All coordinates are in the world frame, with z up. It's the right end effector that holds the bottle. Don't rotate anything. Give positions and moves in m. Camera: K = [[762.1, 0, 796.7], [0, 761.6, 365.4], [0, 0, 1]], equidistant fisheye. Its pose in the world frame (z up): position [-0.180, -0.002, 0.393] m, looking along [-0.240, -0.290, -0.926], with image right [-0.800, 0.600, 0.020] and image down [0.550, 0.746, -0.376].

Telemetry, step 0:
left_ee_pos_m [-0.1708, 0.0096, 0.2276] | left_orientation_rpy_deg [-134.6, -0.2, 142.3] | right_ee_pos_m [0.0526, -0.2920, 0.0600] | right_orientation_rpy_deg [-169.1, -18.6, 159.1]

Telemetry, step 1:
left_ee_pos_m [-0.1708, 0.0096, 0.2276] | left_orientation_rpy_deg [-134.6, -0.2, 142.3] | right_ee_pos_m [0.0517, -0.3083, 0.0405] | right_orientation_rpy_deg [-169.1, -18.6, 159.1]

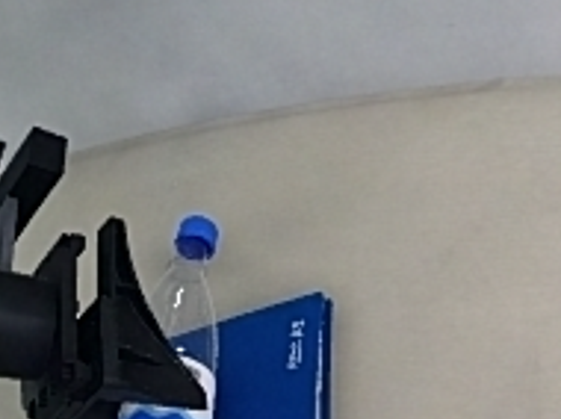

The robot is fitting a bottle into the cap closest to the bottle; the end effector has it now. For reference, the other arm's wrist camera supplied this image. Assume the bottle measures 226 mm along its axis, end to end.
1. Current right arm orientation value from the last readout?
[-169.1, -18.6, 159.1]
